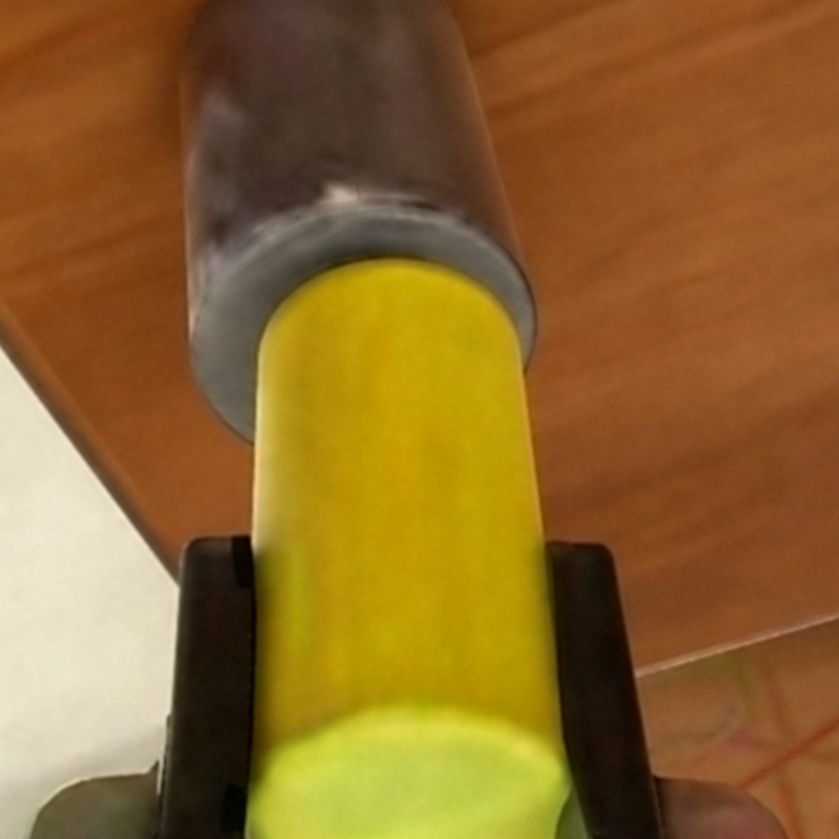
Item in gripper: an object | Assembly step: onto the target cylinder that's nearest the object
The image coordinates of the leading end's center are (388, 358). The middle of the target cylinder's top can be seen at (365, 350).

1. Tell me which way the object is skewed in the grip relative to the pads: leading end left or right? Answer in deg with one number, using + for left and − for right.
0

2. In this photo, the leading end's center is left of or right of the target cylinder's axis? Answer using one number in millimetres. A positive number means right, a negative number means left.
+2.5

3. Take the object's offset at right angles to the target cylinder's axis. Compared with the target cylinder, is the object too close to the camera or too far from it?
Too close

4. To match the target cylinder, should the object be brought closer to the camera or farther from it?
Farther

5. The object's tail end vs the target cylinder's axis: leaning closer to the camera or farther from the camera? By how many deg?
0 degrees

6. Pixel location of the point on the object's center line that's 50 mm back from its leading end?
(405, 722)

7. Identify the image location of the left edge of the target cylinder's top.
(193, 379)

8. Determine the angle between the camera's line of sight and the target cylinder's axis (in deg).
41 degrees

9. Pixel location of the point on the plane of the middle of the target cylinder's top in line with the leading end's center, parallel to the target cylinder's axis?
(377, 291)

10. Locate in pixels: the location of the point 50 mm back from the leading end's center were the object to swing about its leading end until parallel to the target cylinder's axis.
(449, 714)

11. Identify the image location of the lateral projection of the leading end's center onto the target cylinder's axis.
(376, 417)

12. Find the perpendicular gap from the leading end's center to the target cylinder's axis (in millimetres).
9.1 mm
